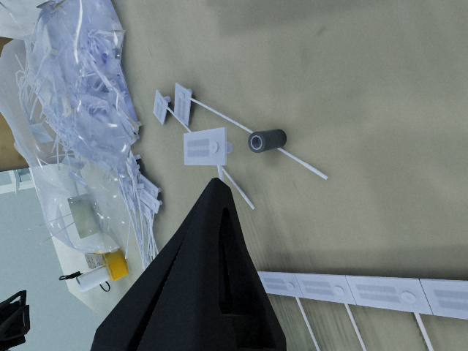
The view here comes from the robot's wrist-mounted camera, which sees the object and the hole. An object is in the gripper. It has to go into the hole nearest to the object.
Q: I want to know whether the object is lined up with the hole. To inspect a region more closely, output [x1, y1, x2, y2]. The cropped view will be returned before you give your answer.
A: [170, 110, 270, 210]
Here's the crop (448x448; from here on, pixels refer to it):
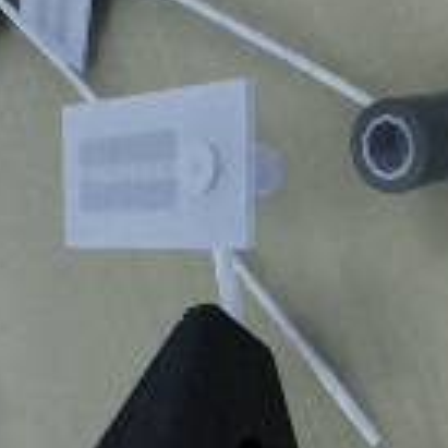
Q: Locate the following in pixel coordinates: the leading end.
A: [265, 170]
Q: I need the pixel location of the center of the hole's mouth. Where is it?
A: [387, 147]
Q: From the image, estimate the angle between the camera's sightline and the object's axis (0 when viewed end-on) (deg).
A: 46°
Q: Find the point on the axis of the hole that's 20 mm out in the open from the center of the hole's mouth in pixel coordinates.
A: [300, 164]
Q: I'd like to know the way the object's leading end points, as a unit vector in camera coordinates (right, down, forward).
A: [0.70, -0.05, 0.71]
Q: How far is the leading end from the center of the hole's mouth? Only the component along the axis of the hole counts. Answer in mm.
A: 27.1 mm
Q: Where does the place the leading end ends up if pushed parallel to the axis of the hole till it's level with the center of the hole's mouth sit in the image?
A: [388, 146]
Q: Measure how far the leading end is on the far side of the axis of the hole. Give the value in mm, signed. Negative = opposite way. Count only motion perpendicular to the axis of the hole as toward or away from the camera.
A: -0.2
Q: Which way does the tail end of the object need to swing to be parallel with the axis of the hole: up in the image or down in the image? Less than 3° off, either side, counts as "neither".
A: down
